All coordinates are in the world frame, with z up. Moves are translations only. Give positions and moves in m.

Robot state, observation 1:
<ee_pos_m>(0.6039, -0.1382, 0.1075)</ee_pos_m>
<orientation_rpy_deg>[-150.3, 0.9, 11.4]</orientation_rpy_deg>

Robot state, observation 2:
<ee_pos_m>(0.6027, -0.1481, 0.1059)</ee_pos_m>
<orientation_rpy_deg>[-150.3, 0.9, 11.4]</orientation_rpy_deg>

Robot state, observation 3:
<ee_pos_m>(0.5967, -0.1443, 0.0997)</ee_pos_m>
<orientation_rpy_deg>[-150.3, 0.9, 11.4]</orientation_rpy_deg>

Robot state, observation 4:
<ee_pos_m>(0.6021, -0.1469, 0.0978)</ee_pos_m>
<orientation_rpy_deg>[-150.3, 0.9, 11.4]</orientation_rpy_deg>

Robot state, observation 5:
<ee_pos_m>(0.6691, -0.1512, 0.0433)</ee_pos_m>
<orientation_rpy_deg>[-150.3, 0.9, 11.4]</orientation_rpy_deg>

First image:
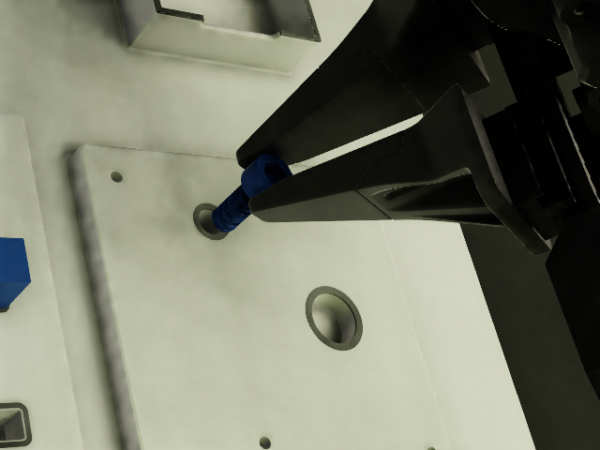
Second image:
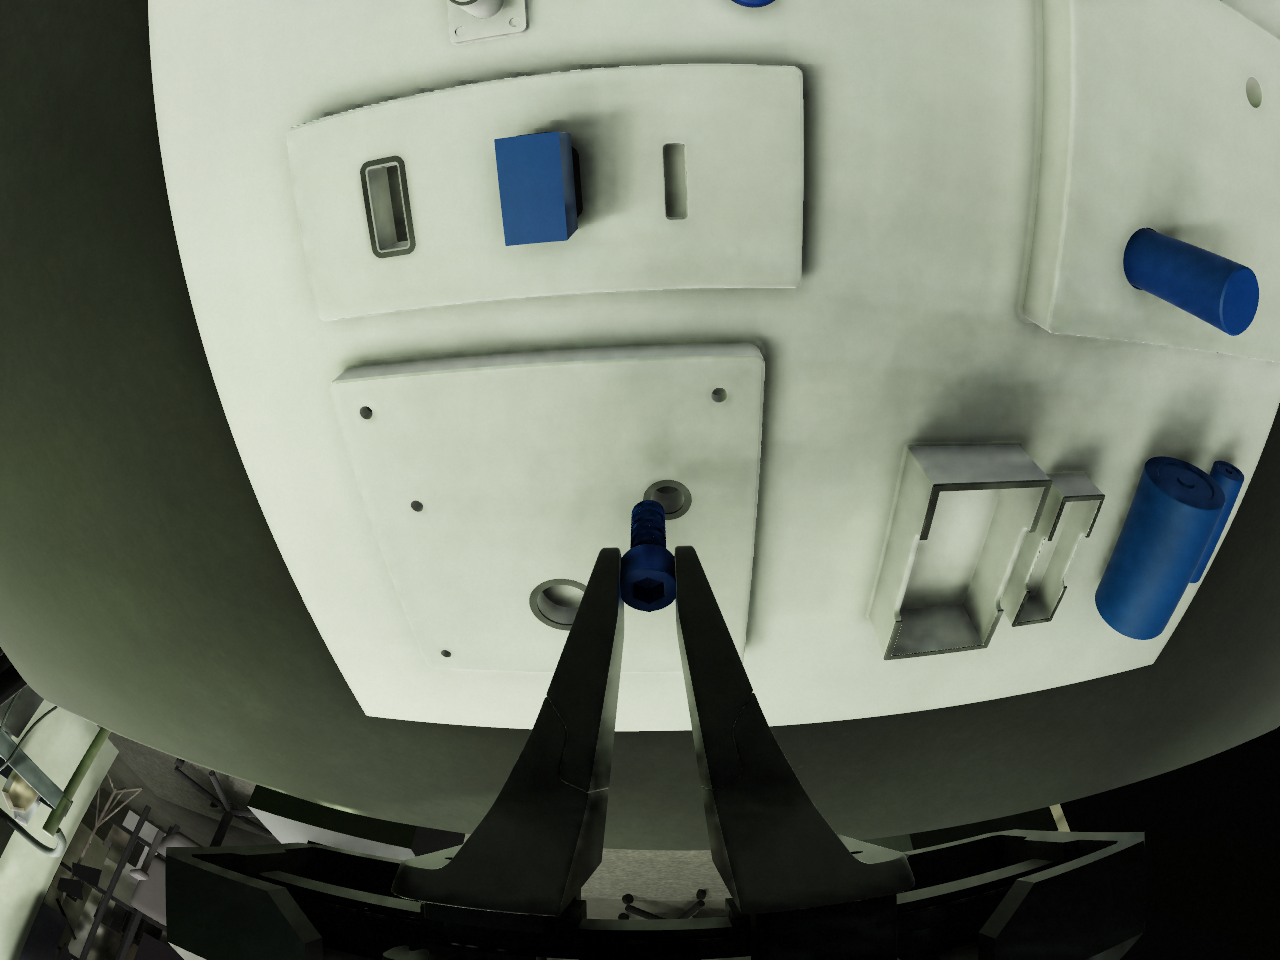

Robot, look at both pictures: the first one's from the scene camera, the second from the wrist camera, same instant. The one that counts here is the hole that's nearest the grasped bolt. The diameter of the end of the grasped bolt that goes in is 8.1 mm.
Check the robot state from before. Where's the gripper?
(0.6691, -0.1512, 0.0433)
